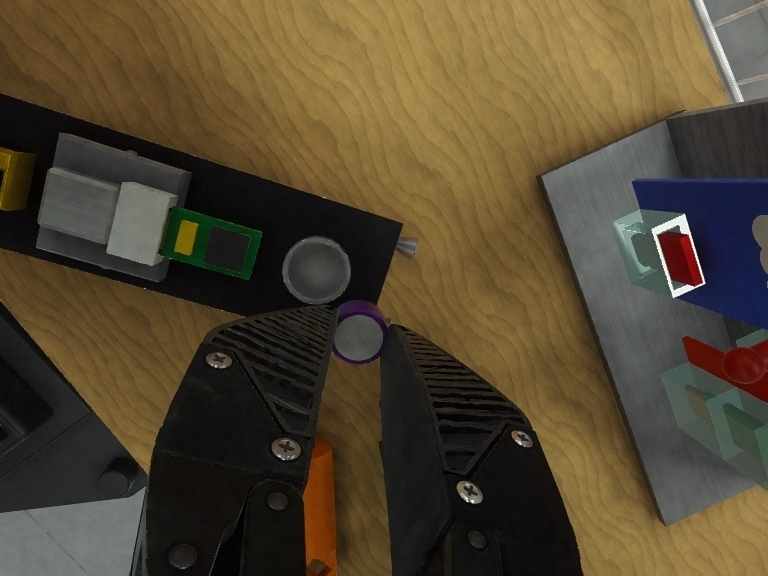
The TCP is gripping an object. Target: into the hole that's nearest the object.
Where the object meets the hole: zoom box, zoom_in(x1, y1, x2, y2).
zoom_in(260, 180, 500, 420)
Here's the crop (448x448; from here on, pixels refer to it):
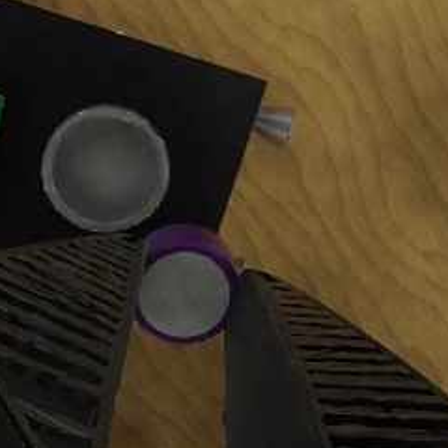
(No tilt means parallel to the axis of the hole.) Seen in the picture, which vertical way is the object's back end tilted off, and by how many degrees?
Down, 5°
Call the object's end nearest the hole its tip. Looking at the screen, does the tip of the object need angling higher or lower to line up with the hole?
Lower
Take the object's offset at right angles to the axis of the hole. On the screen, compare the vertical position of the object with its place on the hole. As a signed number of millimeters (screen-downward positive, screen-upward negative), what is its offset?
+15.0 mm
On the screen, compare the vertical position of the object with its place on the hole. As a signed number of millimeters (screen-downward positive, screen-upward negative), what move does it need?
-15.0 mm
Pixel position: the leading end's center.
(182, 272)
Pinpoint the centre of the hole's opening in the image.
(105, 170)
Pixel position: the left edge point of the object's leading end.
(129, 273)
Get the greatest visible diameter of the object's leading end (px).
106 px
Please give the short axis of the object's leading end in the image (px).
98 px
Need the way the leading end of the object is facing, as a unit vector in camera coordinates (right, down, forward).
[-0.08, -0.29, 0.95]
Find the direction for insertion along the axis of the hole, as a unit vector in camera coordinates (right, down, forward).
[-0.10, -0.21, 0.97]
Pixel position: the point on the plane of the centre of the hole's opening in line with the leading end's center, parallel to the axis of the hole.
(178, 249)
